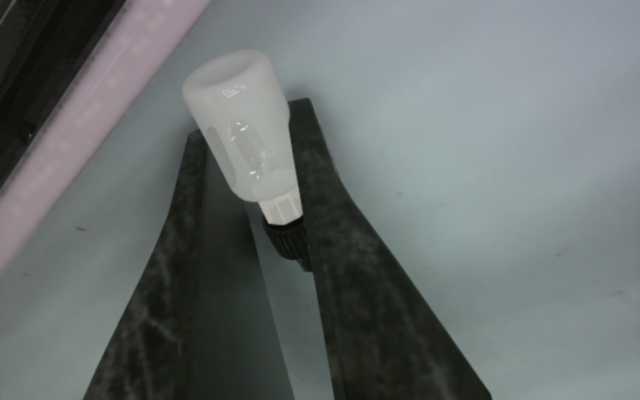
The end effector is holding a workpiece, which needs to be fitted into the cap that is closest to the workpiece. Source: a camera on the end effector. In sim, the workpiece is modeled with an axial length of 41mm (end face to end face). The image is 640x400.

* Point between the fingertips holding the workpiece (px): [269, 151]
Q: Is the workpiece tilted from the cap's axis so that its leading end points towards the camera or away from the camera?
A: Towards
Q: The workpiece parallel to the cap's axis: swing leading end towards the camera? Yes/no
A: No
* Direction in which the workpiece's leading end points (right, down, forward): [0.29, 0.75, 0.59]
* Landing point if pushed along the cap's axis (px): [293, 226]
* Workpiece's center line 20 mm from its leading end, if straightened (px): [258, 151]
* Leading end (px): [285, 209]
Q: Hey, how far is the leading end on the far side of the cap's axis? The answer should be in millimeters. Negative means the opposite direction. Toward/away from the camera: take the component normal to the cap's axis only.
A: -6.3
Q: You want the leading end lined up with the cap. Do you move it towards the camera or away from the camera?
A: Away
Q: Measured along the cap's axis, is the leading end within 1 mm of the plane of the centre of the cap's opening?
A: No
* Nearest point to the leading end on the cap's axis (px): [279, 196]
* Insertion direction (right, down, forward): [0.28, 0.71, 0.64]
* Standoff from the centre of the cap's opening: 6.6 mm
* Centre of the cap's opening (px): [287, 212]
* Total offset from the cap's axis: 6.3 mm
